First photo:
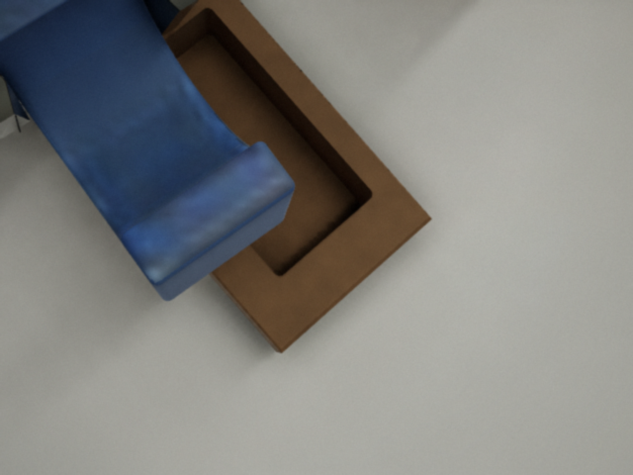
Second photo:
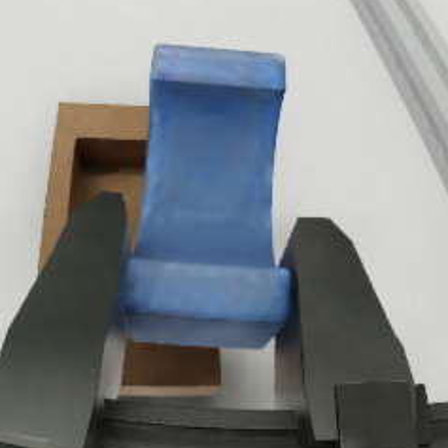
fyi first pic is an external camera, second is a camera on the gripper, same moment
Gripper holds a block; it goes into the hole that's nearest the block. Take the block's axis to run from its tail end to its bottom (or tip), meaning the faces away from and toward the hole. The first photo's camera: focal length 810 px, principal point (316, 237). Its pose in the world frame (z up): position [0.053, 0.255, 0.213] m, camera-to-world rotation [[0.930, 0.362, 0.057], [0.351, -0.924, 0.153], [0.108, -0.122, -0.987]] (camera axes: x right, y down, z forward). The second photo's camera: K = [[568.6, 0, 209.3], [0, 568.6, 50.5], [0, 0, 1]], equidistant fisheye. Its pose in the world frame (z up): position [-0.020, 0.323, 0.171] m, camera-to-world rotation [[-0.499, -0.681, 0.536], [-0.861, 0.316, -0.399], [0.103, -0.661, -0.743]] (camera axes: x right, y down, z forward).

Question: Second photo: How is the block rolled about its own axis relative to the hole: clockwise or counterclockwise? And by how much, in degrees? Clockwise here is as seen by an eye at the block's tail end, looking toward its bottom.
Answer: Clockwise, 5°
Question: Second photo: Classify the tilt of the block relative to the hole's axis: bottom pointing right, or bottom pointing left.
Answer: Right
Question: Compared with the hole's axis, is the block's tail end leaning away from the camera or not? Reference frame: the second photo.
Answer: No
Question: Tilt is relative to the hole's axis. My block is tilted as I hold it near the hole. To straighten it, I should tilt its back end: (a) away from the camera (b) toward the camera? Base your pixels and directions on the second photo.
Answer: a
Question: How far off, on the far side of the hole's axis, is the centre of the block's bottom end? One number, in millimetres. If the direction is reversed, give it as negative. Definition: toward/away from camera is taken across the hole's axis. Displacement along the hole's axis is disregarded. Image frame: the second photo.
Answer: -7.1
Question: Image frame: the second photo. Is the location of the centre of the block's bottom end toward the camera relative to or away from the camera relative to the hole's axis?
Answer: Toward
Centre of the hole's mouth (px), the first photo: (243, 139)
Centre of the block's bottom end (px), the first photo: (141, 144)
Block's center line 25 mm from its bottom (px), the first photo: (126, 102)
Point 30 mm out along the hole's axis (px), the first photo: (246, 104)
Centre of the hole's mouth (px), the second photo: (120, 230)
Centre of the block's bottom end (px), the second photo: (204, 223)
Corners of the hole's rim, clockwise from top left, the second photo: (75, 137), (175, 140), (177, 338), (57, 333)
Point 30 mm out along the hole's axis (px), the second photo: (116, 180)
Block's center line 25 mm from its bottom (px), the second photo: (212, 177)
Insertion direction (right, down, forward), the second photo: [-0.10, 0.66, 0.74]
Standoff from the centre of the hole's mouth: 25.1 mm
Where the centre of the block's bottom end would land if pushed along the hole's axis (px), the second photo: (196, 259)
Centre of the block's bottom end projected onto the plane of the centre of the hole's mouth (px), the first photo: (152, 169)
